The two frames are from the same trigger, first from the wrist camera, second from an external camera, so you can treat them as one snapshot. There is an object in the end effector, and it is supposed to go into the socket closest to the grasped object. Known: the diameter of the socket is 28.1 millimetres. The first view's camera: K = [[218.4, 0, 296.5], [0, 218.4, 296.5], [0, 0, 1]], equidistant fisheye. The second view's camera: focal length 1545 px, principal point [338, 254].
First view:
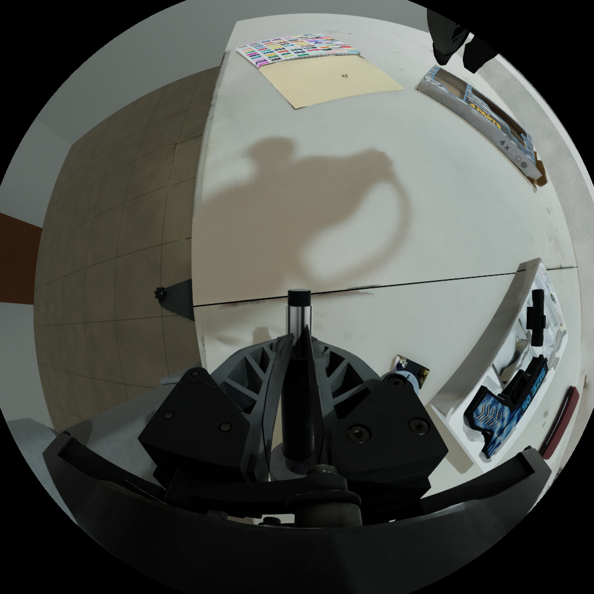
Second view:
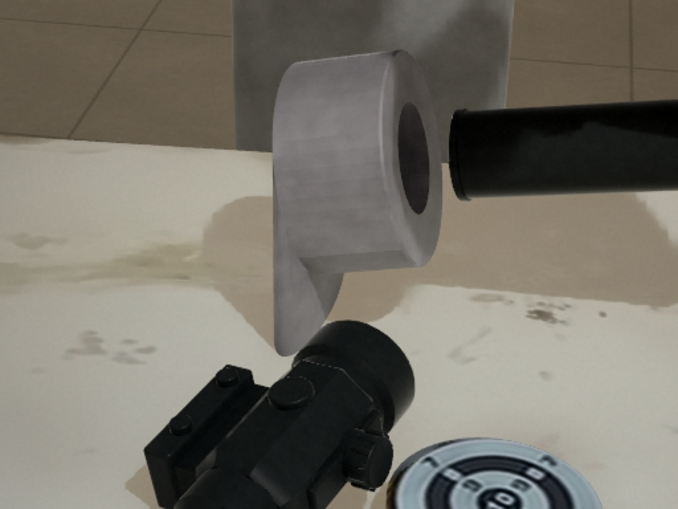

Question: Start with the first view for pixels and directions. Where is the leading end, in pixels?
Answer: [297, 450]

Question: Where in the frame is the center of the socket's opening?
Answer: [303, 460]

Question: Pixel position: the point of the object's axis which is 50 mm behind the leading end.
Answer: [298, 397]

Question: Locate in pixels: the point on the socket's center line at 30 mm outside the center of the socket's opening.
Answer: [303, 435]

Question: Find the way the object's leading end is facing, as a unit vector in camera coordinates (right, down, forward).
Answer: [-0.01, 0.99, 0.13]

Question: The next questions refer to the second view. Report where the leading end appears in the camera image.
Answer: [459, 155]

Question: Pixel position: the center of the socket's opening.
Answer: [414, 158]

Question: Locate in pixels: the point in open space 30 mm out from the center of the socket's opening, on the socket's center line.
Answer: [532, 146]

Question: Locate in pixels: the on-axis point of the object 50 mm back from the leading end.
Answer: [661, 145]

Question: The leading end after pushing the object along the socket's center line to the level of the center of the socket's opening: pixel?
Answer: [419, 159]

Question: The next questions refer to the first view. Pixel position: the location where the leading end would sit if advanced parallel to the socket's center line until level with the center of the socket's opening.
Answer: [298, 458]

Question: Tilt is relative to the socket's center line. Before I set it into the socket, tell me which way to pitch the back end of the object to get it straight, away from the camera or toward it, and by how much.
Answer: Toward the camera by 2.4°

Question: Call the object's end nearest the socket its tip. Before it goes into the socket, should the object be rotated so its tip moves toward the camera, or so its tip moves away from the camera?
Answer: It should be rotated so its tip moves away from the camera.

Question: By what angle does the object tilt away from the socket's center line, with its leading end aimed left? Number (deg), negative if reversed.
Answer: 1.4

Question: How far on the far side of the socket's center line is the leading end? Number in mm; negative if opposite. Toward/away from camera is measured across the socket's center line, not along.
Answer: 2.7
